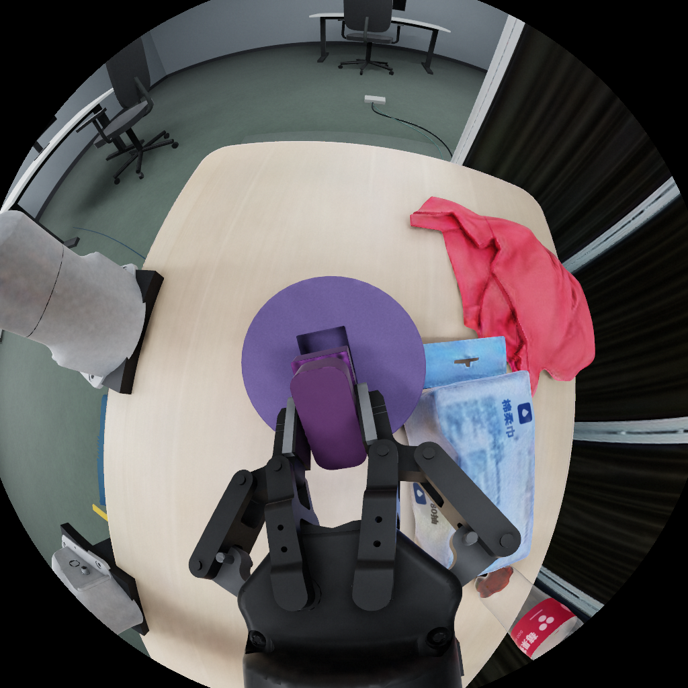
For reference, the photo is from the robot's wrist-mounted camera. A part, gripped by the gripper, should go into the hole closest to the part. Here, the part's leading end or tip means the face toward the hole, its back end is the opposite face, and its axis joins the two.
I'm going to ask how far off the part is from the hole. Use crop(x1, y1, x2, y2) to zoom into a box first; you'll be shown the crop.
crop(190, 270, 410, 490)
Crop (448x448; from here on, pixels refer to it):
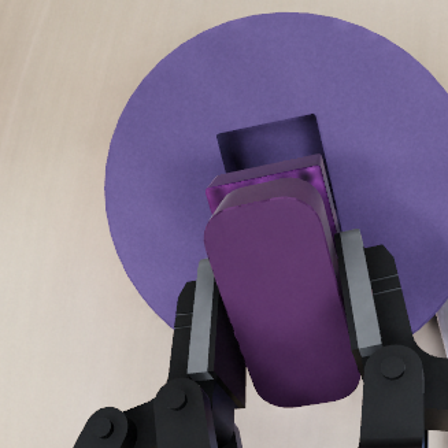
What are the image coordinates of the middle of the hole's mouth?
(287, 213)
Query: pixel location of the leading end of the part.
(294, 261)
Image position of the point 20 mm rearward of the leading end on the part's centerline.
(289, 292)
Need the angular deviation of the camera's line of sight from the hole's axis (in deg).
19
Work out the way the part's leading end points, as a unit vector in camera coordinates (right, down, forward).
[0.03, -0.21, 0.98]
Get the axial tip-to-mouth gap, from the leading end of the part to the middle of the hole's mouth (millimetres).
34.1
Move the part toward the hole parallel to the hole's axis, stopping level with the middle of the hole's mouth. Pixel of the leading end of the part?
(301, 223)
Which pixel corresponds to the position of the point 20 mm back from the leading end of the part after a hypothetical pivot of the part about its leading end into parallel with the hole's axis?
(288, 292)
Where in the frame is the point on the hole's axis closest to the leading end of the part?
(277, 249)
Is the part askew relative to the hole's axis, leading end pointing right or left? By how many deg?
0°
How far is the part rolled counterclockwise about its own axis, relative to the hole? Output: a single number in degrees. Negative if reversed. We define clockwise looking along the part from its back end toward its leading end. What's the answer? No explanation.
1
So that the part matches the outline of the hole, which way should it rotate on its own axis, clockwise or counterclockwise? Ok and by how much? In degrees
1° clockwise
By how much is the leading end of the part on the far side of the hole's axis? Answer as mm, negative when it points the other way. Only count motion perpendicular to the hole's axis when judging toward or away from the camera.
2.7
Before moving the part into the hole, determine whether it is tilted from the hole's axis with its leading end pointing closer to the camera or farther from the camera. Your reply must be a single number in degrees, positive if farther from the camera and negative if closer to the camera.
0
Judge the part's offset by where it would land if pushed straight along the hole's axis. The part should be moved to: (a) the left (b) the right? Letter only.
a
